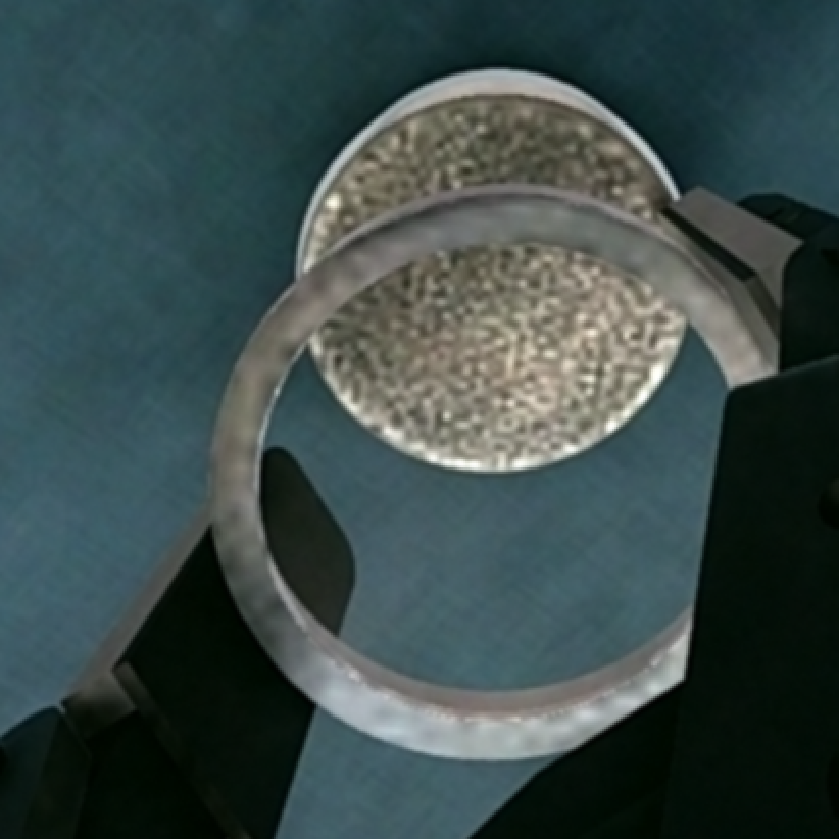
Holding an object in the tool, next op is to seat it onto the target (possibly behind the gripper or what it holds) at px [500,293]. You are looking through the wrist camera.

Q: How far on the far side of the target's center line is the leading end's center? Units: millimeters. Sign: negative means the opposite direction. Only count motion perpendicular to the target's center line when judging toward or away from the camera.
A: 12
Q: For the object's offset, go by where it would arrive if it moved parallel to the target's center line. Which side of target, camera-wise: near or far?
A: Far.
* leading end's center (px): (507, 446)
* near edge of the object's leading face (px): (499, 182)
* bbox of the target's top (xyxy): [299, 98, 693, 473]
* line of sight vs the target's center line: 22 deg
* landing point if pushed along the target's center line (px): (504, 370)
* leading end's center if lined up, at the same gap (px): (501, 353)
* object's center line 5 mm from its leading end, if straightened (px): (508, 473)
